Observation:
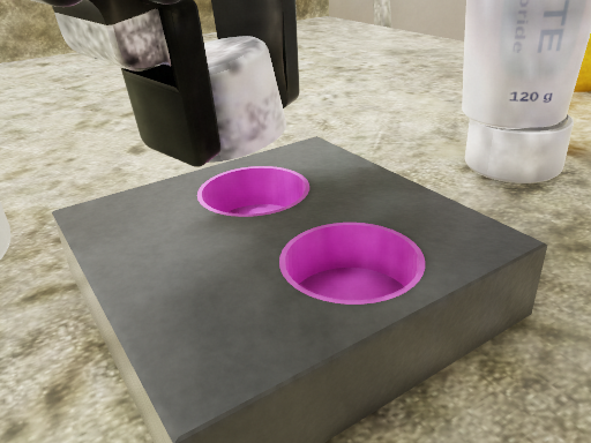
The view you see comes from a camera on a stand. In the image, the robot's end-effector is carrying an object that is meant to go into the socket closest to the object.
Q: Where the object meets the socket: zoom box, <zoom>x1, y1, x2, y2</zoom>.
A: <zoom>90, 0, 390, 300</zoom>
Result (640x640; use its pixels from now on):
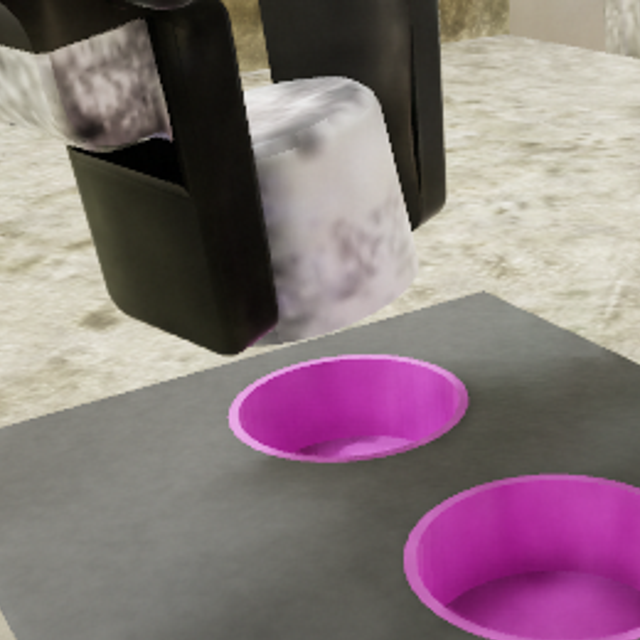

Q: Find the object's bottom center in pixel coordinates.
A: (307, 289)

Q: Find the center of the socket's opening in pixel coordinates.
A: (348, 403)

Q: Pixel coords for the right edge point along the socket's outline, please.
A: (458, 392)

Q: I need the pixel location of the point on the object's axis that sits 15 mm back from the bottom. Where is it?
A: (271, 173)

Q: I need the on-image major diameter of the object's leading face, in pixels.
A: 230 px

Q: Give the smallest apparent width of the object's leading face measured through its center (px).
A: 87 px

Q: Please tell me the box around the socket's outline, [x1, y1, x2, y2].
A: [238, 358, 458, 457]

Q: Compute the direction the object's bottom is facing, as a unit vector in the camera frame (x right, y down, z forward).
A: [0.22, 0.81, 0.54]

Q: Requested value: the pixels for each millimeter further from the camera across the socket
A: 3.1

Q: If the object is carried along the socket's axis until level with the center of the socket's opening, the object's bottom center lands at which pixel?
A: (323, 431)

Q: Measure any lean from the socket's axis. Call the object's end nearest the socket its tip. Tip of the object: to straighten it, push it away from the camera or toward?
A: Toward

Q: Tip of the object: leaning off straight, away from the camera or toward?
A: Away

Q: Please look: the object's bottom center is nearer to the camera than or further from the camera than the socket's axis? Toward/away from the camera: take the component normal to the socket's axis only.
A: Nearer

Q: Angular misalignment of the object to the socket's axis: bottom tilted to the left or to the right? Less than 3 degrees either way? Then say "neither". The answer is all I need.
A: Right

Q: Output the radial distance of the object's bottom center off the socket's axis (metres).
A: 0.0087 m
